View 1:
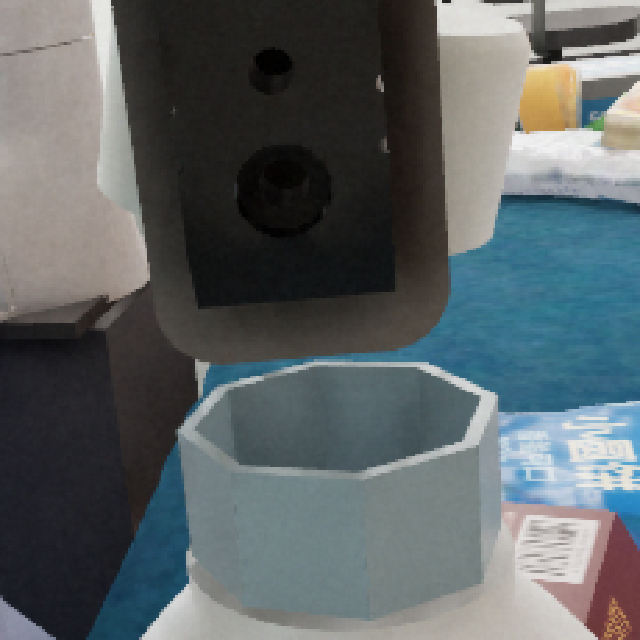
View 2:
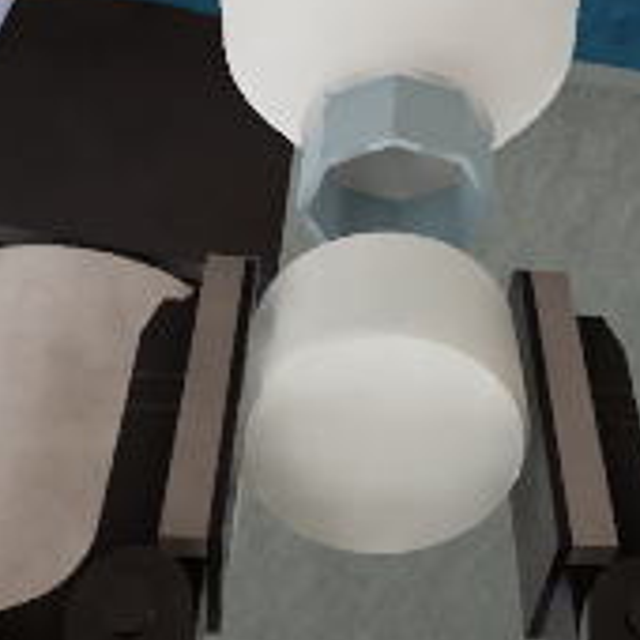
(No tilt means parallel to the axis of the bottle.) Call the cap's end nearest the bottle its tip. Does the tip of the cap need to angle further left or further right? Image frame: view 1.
Further right
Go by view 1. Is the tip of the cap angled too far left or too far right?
Too far left
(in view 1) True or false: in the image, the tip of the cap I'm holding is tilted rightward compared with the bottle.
False
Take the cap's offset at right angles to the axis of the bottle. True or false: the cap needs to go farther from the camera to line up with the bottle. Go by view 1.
False
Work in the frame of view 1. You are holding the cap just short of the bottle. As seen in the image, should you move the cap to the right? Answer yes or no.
Yes
